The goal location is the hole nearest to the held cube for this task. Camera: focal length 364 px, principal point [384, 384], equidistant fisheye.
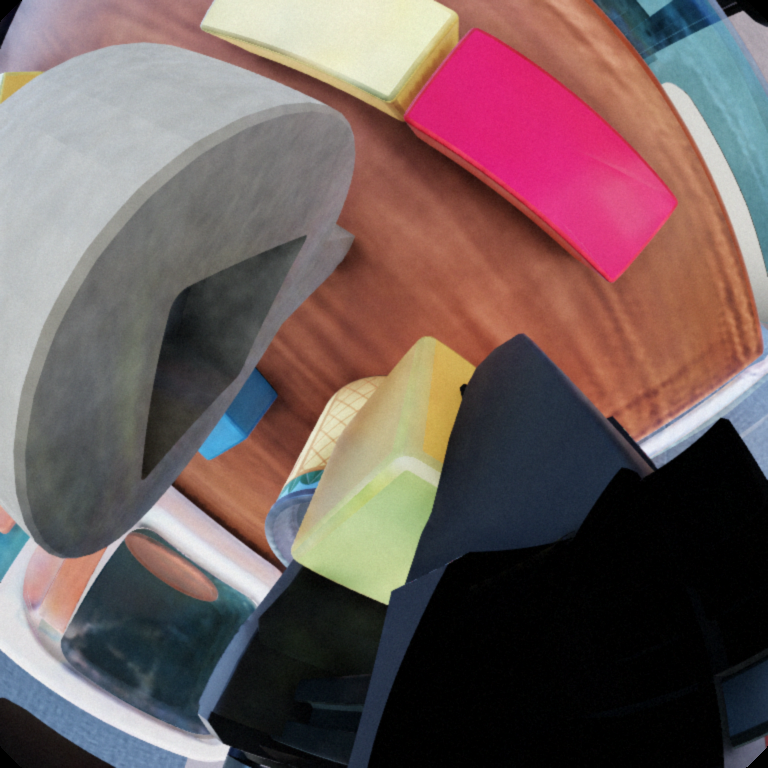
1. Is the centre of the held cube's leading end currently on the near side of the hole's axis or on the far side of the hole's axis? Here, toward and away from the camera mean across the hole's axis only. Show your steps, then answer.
Leading end at [356, 440], hole at [219, 351]
Gap along the axis ≈ 24.2 mm
Pushed straight in, it lands at [216, 349]
Its miss has a component of 3.8 px to the near side
Scale that way ≈ 1.8 px/mm
Offset = 3.8 / 1.8 = 2.1 mm
Final answer: Near side
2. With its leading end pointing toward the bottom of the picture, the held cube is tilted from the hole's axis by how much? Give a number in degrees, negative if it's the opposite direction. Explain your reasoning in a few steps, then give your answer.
Leading end at [356, 440]
10 mm back along its center line: [411, 474]
If it were straight, that would be at [411, 474]
The difference has a component of 0.4 px toward the bottom of the picture
At about 6.61 px/mm, that's 0.4 / 6.61 = 0.1 mm
Its tail end leans asin(0.1 / 10) = 1° that way, so its leading end points toward the top of the picture
Final answer: -1
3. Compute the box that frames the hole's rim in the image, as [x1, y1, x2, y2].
[140, 233, 309, 484]
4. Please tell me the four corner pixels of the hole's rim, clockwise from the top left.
[174, 293], [309, 233], [239, 374], [140, 484]
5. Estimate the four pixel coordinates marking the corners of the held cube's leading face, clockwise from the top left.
[425, 327], [400, 451], [283, 559], [336, 435]
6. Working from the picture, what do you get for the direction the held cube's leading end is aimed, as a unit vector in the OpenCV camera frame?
[-0.82, -0.55, -0.17]
